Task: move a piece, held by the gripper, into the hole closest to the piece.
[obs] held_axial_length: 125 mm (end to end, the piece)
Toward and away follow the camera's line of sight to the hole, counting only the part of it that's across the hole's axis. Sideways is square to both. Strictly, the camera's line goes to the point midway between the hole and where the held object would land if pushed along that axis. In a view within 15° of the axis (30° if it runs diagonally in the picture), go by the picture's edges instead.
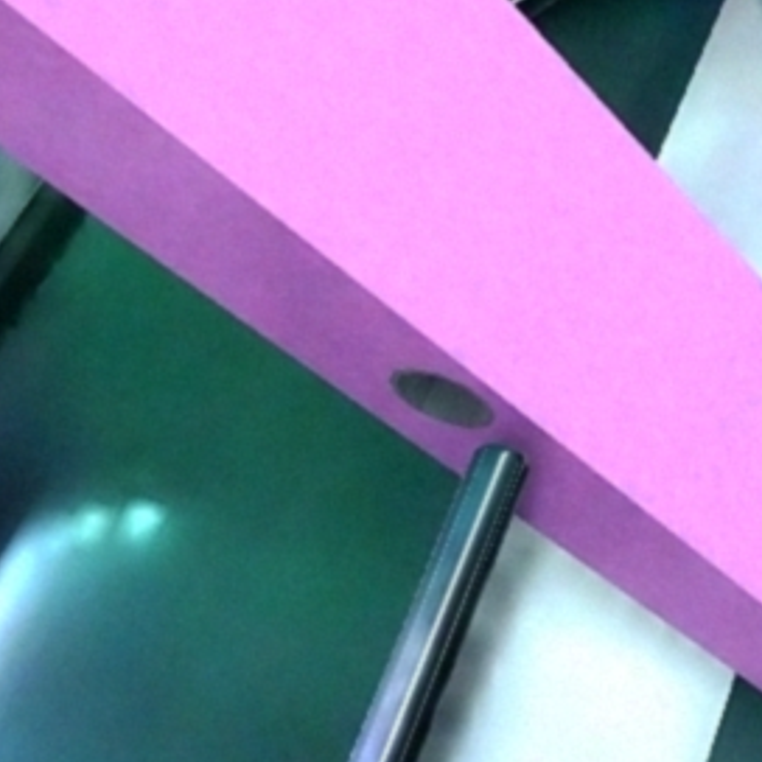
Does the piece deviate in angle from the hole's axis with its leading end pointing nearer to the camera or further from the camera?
nearer
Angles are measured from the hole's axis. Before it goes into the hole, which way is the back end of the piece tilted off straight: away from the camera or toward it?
The back end is tilted 9.4° away from the camera.
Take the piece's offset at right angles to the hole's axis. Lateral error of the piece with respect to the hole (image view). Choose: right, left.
Right
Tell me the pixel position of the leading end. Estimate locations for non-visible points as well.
(506, 450)
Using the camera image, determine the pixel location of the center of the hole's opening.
(442, 399)
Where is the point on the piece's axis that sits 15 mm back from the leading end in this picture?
(449, 595)
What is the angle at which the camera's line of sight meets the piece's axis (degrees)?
76.9
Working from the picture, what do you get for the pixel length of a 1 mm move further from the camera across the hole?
4.1
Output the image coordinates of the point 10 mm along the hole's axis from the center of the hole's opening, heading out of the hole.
(402, 488)
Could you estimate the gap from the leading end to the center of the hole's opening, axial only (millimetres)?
3.2
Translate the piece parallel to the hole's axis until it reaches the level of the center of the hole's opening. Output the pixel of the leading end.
(518, 422)
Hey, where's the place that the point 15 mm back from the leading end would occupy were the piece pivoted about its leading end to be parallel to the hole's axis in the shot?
(448, 589)
